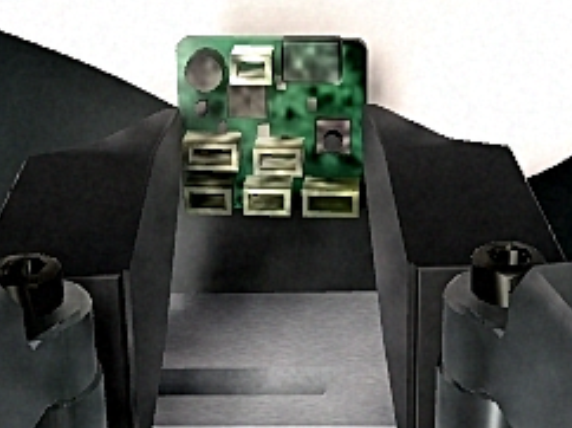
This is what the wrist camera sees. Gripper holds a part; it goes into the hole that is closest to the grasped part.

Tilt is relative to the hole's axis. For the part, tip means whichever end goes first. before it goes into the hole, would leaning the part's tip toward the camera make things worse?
no
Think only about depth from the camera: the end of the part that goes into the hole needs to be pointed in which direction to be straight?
Toward the camera
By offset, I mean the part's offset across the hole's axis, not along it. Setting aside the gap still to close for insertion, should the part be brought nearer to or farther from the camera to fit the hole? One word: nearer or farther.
nearer
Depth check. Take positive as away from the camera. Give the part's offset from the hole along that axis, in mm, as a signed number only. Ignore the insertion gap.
+2.0
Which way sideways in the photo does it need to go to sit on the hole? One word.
left
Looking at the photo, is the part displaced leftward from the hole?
No
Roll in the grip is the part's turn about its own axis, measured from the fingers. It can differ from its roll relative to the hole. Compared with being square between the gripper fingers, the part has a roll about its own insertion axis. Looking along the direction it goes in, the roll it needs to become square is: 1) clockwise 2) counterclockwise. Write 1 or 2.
2
